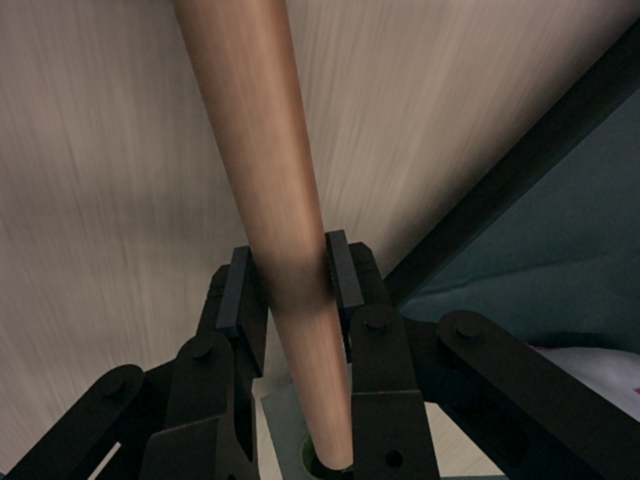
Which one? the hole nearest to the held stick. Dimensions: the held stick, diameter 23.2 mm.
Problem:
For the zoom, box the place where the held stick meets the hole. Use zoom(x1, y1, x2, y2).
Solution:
zoom(230, 320, 390, 480)
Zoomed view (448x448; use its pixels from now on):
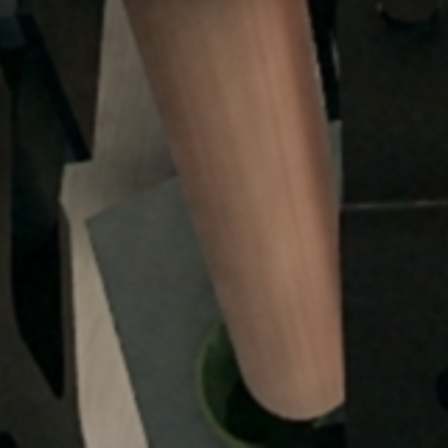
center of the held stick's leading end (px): (301, 353)
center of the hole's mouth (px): (267, 369)
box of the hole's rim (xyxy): [202, 300, 333, 446]
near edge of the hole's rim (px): (291, 440)
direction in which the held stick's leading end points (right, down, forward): [0.14, 0.81, 0.57]
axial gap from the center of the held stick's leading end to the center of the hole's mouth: 4 mm
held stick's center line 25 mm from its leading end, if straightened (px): (282, 295)
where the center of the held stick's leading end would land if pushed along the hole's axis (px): (304, 361)
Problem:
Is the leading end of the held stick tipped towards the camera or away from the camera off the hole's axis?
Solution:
towards
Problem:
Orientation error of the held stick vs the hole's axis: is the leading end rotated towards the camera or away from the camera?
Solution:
towards
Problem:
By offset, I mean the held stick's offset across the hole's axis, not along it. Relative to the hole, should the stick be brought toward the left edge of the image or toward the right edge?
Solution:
It should be brought toward the left edge.
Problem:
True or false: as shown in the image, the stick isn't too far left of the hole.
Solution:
True
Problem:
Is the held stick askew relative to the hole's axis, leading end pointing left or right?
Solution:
left
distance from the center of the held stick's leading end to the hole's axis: 7 mm
